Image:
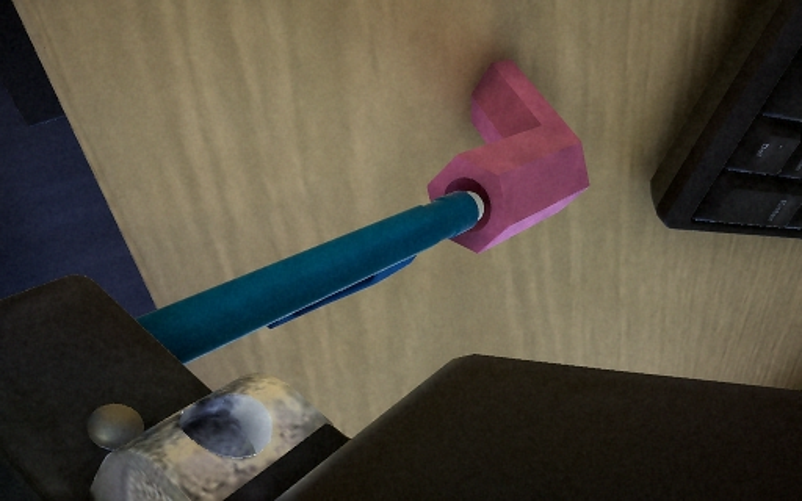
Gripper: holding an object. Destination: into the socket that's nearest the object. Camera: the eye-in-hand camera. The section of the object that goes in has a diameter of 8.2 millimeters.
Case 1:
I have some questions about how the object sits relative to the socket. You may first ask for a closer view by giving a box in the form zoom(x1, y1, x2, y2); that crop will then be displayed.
zoom(400, 110, 560, 270)
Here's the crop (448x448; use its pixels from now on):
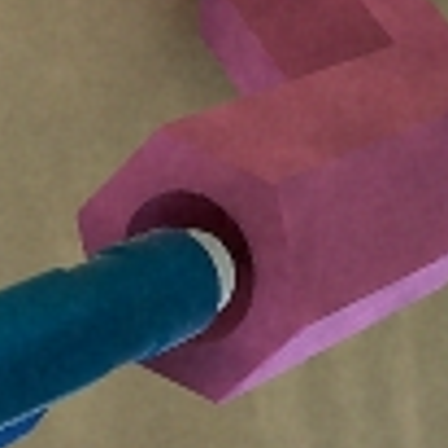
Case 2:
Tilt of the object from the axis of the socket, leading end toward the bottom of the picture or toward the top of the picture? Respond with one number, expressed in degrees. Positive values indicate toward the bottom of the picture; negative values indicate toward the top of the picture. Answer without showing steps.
0
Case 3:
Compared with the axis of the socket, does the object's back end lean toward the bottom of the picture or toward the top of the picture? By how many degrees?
0°
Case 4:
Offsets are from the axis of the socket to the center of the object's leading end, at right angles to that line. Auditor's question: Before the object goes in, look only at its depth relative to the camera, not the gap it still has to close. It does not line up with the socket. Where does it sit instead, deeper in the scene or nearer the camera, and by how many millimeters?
Nearer the camera, 2.6 mm
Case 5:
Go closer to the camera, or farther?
Farther.
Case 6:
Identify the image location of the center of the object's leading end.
[201, 270]
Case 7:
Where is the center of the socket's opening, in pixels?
[186, 268]
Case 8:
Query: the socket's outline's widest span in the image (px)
158 px
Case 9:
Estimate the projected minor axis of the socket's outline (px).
128 px
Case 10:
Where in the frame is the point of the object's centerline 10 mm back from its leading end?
[125, 303]
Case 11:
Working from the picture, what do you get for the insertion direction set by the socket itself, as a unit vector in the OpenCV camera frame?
[0.59, -0.27, 0.76]
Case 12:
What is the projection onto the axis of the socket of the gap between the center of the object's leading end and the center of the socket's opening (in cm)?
0.21 cm
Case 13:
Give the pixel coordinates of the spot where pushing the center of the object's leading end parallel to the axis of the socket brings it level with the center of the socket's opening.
[216, 263]
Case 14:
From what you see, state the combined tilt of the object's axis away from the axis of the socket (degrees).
0°
